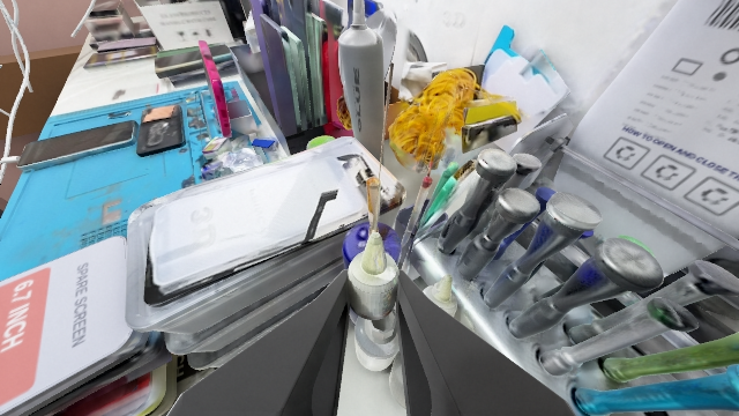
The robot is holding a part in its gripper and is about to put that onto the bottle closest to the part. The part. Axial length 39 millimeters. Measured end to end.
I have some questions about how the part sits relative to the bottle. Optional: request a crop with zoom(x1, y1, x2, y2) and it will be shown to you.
zoom(280, 210, 470, 400)
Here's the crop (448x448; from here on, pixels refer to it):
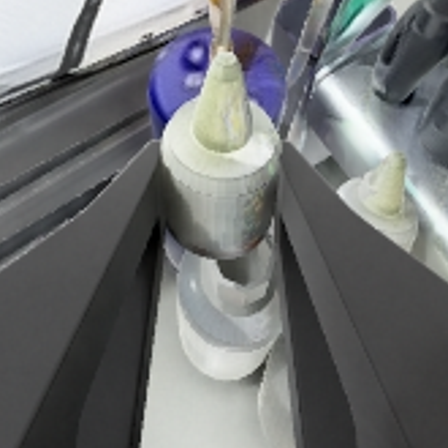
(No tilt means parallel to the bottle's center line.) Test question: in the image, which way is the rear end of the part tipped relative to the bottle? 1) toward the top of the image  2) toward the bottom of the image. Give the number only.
1
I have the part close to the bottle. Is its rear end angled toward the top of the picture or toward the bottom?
Top
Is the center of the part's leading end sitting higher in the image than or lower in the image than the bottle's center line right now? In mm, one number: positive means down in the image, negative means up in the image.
1.5
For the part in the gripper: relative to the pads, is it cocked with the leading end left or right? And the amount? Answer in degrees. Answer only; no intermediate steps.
Left, 1.0°
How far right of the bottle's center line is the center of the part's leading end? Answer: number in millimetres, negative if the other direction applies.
-6.7
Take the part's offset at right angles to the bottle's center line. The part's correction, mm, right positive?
6.7 mm
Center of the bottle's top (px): (242, 253)
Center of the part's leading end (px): (217, 208)
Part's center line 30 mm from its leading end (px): (220, 97)
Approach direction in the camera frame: [0.00, 0.64, 0.77]
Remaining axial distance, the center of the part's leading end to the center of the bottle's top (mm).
Can't tell exactly from nearly end-on: probably 36 to 53 mm. A side view would settle it.
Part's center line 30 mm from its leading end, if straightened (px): (218, 145)
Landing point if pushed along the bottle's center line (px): (216, 260)
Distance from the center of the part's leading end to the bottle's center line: 6.9 mm
